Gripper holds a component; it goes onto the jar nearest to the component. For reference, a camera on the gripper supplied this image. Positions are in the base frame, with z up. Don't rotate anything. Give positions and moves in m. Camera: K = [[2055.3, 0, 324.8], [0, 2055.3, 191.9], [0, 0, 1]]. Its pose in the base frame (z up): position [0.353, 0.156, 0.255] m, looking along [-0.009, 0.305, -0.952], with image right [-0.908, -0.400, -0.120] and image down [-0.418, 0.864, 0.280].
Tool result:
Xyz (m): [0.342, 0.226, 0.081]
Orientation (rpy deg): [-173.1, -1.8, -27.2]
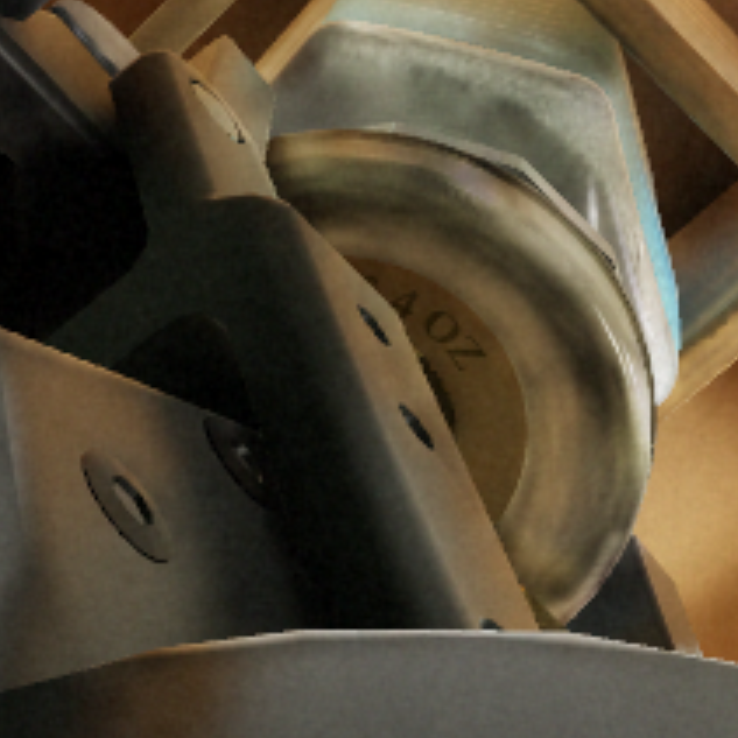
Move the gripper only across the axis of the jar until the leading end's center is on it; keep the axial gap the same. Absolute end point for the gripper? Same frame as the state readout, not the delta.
[0.340, 0.225, 0.081]
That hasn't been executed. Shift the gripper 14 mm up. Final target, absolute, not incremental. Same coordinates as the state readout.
[0.342, 0.226, 0.095]
